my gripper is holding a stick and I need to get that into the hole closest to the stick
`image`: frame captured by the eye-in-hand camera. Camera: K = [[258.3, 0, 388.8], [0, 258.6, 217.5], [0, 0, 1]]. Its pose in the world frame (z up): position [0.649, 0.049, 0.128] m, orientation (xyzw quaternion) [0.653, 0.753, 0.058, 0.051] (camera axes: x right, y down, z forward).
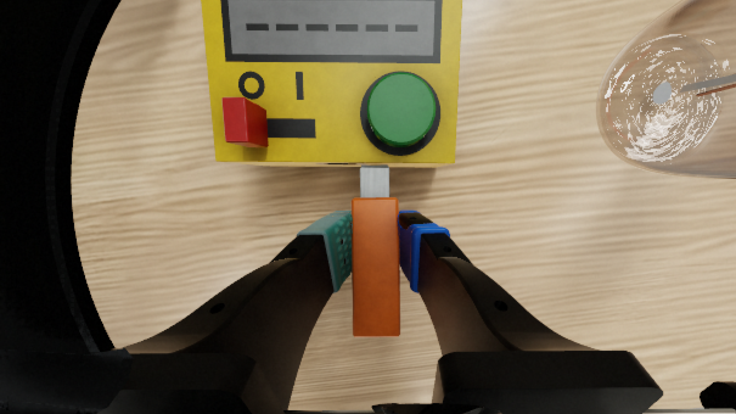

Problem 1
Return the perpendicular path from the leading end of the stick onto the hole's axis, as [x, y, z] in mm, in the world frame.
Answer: [2.3, -17.1, -14.6]
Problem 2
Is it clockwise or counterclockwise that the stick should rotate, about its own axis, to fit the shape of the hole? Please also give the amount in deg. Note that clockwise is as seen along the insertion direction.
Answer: clockwise, 1 deg
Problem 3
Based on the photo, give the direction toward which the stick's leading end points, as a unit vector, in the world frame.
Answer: [-0.97, -0.15, -0.17]
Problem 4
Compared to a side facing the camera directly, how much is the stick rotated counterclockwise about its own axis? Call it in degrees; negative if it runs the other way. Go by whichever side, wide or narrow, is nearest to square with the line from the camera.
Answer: 4
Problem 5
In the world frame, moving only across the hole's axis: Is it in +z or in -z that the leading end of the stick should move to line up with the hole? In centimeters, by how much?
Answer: Hard to tell from this view: somewhere between 2.10 cm -z and 0.80 cm -z. I'd look again from closer, or from another side.
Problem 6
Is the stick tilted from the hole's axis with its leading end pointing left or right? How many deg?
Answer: 0 deg
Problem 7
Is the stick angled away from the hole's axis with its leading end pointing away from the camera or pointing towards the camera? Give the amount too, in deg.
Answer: away, 10 deg
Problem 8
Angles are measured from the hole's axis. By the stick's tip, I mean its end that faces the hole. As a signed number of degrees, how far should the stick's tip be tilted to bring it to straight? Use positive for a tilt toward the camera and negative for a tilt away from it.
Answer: +10°
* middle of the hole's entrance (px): (341, 164)
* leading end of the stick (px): (374, 165)
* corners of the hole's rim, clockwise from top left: (324, 163), (355, 163), (357, 164), (327, 164)
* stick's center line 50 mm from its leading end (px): (376, 282)
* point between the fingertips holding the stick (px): (377, 221)
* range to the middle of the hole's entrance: 13.1 cm
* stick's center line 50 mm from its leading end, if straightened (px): (375, 276)
